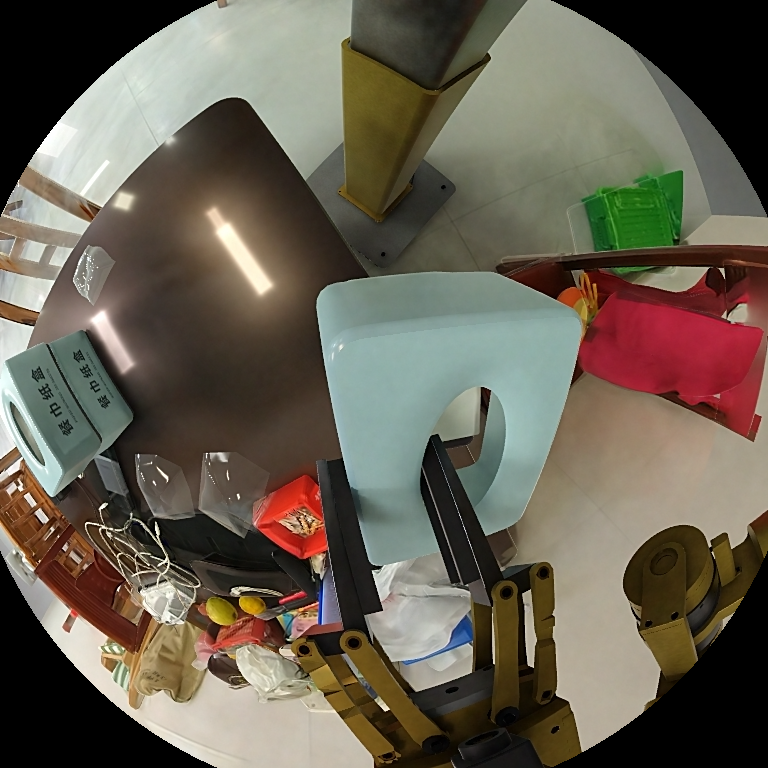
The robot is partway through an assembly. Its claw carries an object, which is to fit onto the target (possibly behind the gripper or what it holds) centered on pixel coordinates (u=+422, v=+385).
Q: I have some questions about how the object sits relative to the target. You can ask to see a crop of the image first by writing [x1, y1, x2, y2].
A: [270, 250, 590, 570]
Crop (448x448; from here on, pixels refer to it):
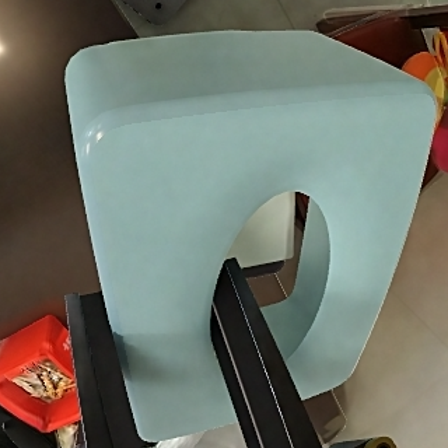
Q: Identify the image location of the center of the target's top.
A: (213, 189)
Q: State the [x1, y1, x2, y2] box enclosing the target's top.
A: [109, 81, 294, 286]
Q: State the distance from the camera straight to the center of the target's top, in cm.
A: 20.7 cm
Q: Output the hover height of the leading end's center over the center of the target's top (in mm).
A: 19.4 mm
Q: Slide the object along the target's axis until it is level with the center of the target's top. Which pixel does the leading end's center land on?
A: (202, 194)
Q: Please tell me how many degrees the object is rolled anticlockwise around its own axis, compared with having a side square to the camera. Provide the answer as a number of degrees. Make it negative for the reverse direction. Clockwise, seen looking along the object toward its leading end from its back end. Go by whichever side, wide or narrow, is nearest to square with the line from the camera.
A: -26
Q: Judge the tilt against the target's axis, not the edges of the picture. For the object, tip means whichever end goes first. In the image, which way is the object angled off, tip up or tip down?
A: Tip up
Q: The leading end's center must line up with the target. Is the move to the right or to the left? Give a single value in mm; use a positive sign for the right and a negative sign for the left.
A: 5.8
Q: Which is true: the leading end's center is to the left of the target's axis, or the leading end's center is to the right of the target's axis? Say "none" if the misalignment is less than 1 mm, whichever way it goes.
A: left
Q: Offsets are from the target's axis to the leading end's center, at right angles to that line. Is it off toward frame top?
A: No
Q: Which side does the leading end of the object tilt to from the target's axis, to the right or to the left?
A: left
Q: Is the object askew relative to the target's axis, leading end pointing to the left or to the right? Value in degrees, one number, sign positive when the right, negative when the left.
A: -6
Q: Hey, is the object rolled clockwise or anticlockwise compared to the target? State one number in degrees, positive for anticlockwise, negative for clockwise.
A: -1
